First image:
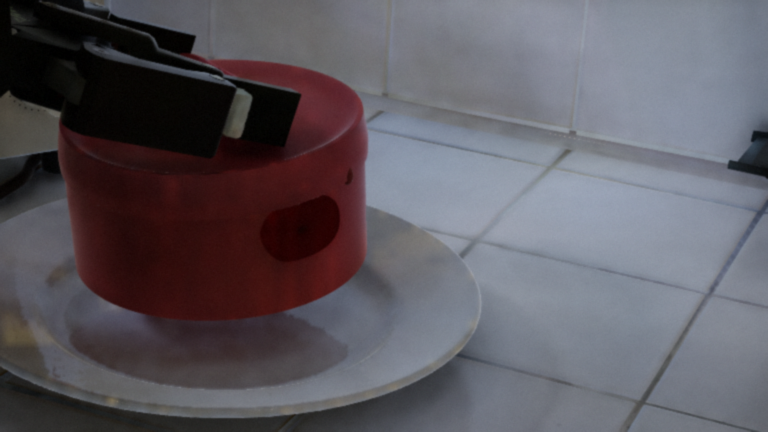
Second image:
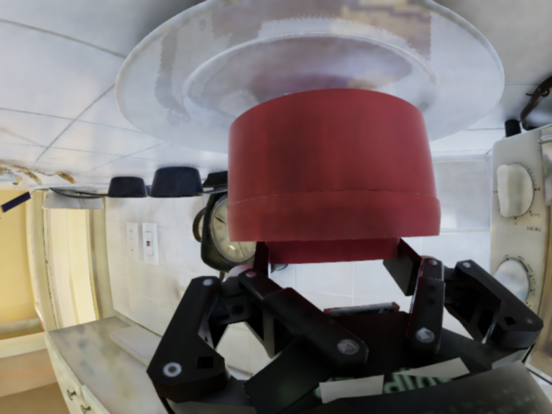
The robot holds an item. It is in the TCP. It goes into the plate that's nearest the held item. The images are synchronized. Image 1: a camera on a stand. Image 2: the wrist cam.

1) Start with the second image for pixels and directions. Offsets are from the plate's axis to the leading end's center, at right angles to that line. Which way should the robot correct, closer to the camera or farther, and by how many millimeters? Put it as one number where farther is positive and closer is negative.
-10 mm
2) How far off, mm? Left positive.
-9 mm
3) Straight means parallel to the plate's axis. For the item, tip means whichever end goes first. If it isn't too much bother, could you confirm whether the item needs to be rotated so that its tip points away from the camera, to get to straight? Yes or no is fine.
No
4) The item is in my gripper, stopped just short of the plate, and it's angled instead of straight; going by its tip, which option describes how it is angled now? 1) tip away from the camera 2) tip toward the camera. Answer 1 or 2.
1
